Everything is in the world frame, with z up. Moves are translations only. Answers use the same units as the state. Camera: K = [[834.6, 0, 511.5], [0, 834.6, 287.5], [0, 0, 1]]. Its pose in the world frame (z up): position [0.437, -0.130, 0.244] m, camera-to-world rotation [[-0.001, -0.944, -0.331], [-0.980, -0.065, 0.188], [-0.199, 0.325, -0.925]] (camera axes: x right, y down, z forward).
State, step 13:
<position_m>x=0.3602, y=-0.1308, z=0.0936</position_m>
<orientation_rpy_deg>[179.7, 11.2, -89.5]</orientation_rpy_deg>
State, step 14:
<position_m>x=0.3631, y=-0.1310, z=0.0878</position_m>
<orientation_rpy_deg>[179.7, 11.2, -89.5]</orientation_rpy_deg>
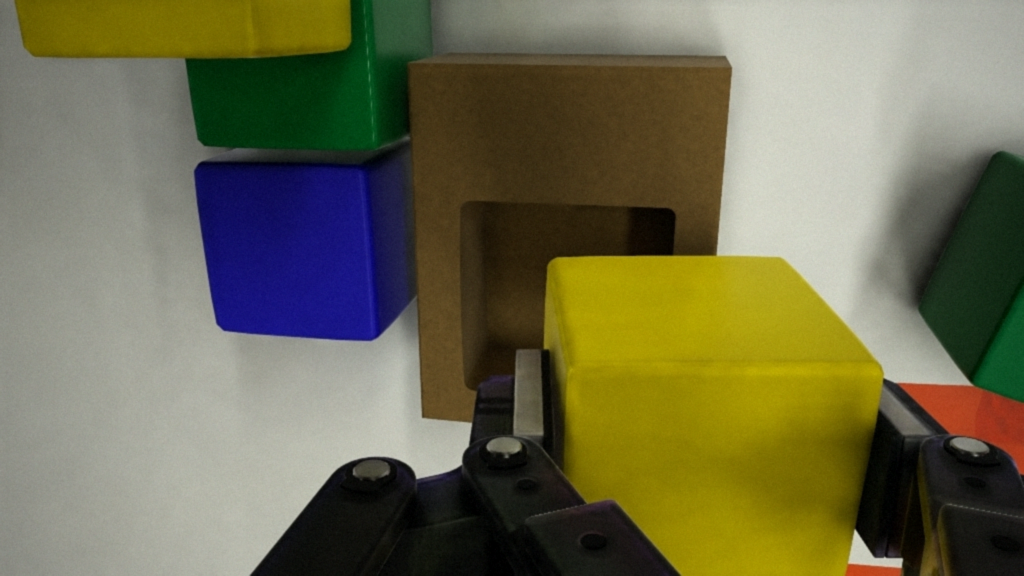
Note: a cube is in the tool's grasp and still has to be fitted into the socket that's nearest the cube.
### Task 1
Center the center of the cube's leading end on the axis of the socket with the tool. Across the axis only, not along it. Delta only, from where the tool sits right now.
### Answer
x=-0.0014, y=0.0256, z=0.0000

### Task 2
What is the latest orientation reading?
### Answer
[179.7, 11.2, -89.5]

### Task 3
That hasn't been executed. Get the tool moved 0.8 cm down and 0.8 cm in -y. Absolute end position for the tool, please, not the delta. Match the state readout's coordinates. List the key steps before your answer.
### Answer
Now at x=0.3631, y=-0.1310, z=0.0878
Move by x=0.0000, y=-0.0080, z=-0.0080
x: 0.3631 + 0.0000 = 0.3631
y: -0.1310 - 0.0080 = -0.1390
z: 0.0878 - 0.0080 = 0.0798
So: x=0.3631, y=-0.1390, z=0.0798
